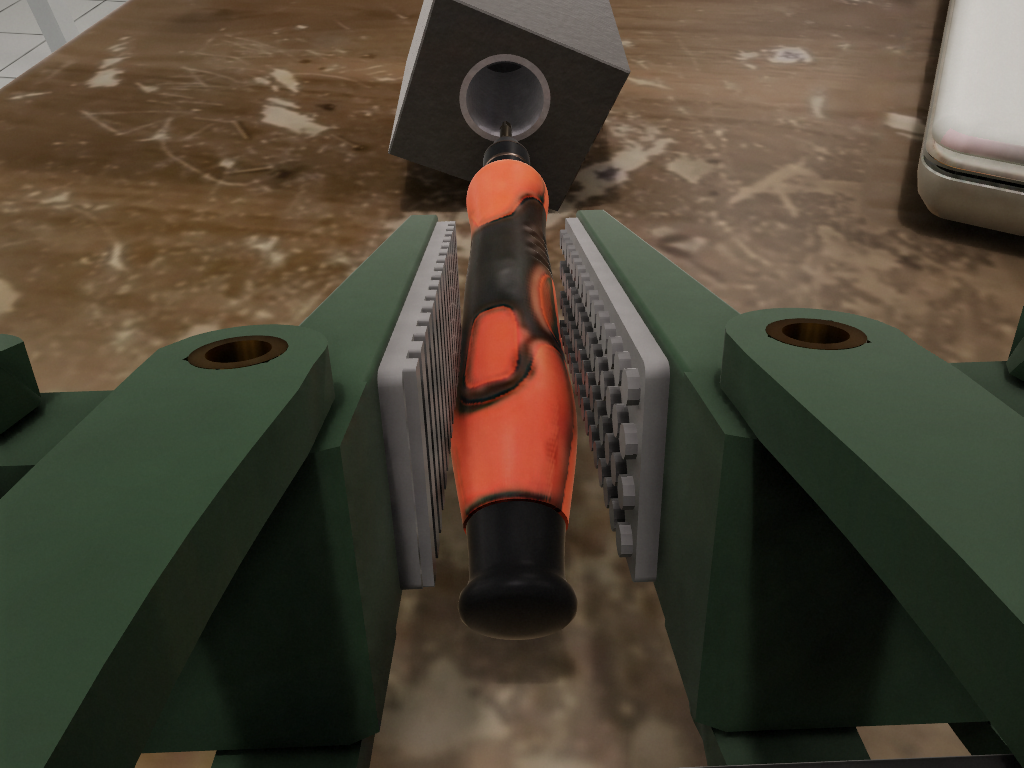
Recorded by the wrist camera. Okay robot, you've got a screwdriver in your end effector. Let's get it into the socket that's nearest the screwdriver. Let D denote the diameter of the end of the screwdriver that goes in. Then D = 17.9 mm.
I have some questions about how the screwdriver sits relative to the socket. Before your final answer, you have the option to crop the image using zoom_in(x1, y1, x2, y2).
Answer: zoom_in(380, 10, 630, 260)
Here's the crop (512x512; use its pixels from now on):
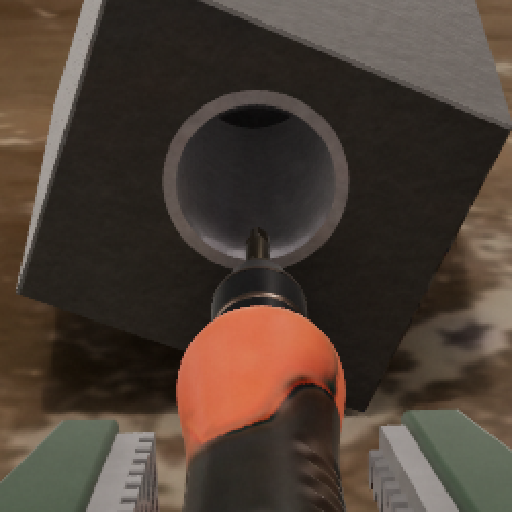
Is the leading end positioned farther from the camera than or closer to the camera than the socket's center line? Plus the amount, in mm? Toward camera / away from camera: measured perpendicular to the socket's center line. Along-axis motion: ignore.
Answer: Farther, 4.2 mm
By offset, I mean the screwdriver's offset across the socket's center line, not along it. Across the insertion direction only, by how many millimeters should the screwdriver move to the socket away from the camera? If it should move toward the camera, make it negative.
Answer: -4.2 mm
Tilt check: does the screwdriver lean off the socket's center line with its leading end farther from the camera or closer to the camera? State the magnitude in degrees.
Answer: Closer, 1 deg
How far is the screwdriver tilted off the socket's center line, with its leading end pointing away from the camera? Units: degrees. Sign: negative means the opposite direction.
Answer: -1
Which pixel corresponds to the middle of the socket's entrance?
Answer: [255, 185]
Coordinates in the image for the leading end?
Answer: [257, 229]
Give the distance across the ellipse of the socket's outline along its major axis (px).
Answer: 159 px
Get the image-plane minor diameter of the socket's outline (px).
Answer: 154 px
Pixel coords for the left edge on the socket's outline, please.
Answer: [176, 187]
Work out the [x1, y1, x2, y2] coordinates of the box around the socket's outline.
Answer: [176, 105, 335, 259]
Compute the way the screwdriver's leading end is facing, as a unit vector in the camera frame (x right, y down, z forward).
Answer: [-0.02, -0.75, 0.66]
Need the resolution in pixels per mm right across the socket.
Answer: 8.2
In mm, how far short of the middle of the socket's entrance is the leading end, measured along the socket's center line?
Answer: 2.9 mm
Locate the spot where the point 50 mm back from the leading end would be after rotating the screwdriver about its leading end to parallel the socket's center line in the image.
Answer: [262, 472]
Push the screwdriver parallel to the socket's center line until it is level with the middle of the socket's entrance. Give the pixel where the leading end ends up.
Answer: [256, 218]
